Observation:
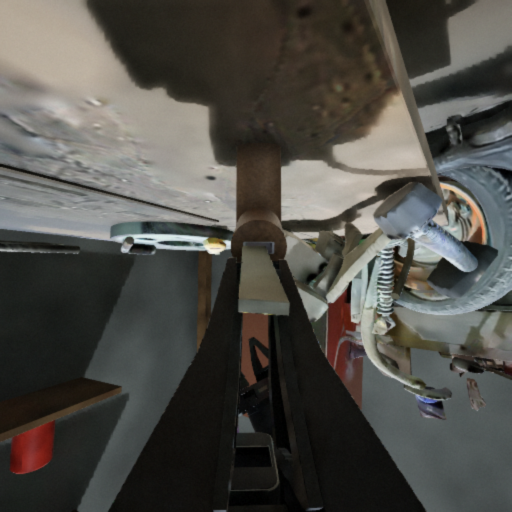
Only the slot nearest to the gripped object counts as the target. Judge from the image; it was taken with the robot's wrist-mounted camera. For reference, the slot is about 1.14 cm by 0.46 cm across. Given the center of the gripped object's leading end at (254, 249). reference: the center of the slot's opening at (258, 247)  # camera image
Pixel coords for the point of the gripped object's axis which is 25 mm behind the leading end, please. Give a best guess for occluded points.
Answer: (257, 270)
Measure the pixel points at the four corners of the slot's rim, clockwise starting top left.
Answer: (245, 242), (272, 242), (272, 253), (245, 252)
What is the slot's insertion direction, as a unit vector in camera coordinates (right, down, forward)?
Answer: [0.01, -0.33, 0.95]
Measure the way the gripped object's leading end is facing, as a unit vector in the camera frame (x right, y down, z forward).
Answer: [-0.05, -0.29, 0.96]
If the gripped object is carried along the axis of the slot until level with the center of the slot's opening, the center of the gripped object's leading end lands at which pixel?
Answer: (254, 248)
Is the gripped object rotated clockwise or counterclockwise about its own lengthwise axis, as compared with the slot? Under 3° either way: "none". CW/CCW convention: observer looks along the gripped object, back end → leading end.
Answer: none
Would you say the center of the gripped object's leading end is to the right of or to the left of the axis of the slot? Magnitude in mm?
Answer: 2 mm left
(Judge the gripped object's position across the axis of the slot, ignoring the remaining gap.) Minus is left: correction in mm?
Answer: 2 mm
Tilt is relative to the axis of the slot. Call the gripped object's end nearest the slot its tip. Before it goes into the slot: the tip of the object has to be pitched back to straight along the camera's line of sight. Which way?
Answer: Toward the lens
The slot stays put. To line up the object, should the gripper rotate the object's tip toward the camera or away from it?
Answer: Rotate the tip 2° toward the camera.
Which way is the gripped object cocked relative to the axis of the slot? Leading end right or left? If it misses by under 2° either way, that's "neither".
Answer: Left
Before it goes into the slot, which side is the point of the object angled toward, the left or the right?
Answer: It's angled toward the left.
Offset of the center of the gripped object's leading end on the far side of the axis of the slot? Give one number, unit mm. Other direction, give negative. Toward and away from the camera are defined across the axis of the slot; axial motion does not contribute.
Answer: 0
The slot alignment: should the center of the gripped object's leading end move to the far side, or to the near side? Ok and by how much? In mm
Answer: 0 mm
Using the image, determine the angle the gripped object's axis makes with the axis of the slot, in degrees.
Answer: 4
